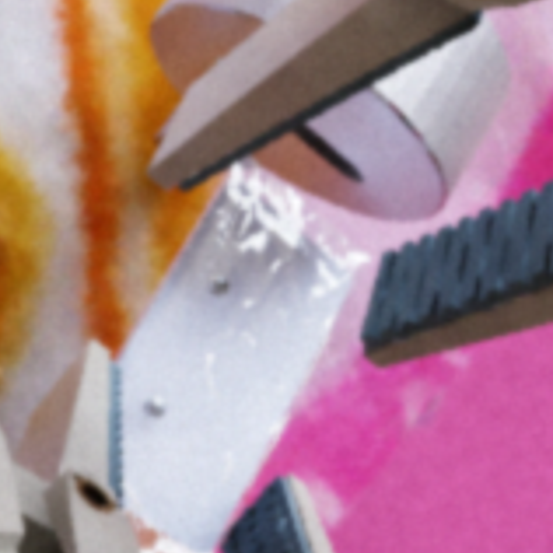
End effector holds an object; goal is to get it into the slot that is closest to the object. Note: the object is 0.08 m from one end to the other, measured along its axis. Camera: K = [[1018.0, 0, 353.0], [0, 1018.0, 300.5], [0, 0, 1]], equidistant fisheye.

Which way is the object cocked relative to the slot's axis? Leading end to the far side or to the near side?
Far side
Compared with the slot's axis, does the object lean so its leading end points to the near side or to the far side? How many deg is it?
Far side, 10°
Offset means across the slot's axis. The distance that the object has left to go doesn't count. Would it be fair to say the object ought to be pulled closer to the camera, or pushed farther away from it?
pulled
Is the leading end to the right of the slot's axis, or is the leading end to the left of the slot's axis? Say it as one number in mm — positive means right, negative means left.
11.9
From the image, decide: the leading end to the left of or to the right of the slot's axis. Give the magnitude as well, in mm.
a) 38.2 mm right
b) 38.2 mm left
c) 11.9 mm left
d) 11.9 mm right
d
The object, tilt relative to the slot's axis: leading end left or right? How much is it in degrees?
Left, 2°
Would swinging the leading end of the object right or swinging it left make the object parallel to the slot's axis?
Right
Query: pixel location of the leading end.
(308, 203)
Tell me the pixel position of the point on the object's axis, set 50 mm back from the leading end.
(194, 404)
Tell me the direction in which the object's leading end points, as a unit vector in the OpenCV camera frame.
[0.42, -0.81, 0.40]
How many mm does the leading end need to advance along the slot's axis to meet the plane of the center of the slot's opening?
5.9 mm
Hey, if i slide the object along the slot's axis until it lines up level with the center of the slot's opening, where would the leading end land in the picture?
(322, 181)
